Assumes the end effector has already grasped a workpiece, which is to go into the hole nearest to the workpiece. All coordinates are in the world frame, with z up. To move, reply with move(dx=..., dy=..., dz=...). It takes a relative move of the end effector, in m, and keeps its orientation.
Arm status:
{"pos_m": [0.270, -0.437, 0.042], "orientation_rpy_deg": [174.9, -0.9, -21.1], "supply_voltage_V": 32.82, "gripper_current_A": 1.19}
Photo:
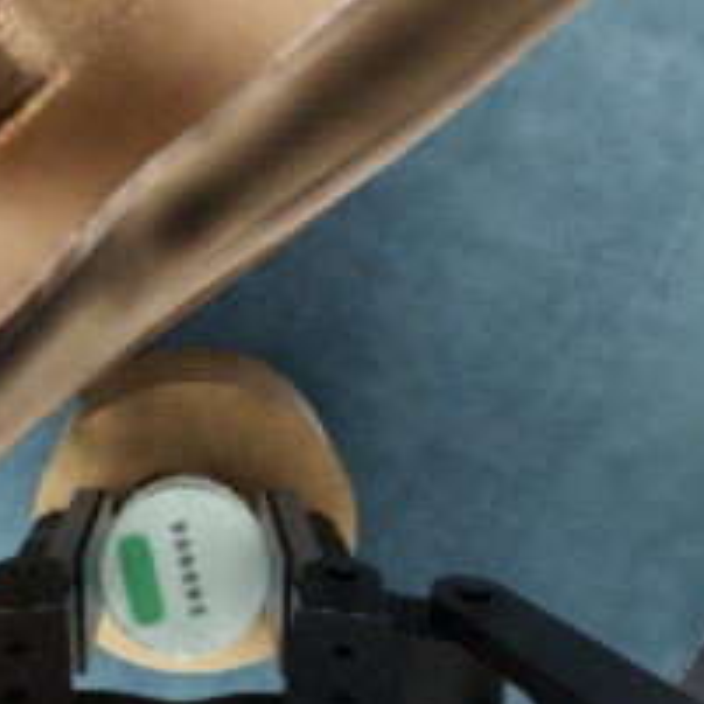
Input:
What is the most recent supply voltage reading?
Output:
32.82 V
